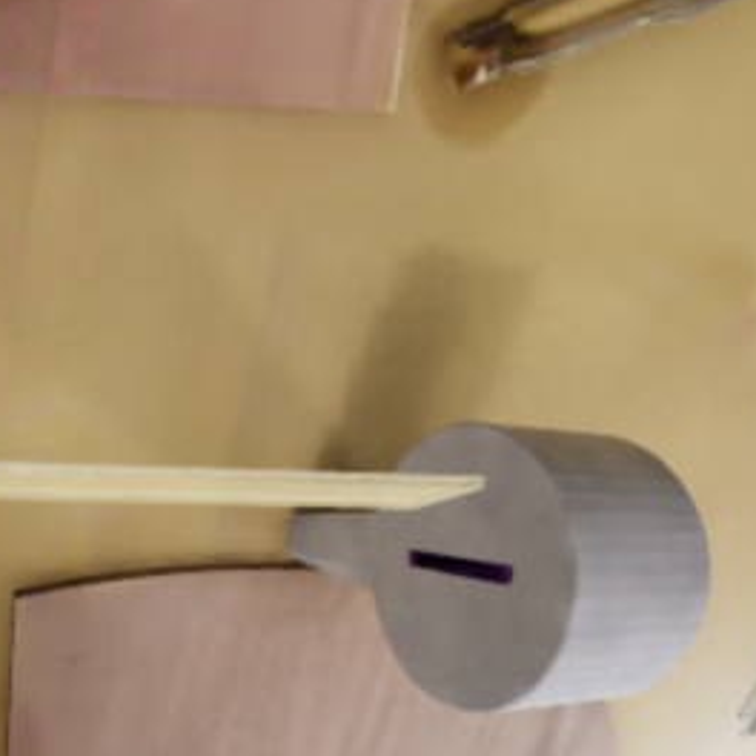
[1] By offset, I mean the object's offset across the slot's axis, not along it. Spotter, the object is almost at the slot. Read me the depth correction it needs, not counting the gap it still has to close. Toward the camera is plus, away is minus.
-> -2.5 mm

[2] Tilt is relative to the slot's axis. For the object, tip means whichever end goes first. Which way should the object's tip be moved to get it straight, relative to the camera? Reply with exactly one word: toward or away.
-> away

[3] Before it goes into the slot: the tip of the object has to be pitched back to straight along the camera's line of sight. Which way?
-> Away from the lens

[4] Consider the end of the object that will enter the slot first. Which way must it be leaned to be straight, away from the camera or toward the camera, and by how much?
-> Away from the camera, 11°

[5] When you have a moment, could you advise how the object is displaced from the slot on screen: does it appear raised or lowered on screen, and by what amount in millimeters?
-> Raised, 17.0 mm

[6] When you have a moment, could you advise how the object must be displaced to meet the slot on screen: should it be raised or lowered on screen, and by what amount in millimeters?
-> Lowered, 17.0 mm

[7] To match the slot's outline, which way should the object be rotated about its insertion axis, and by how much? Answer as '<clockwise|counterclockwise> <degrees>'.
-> clockwise 13

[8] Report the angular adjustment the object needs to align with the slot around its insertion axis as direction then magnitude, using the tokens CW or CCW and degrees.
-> CW 13

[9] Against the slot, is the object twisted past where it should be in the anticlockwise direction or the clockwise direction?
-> anticlockwise
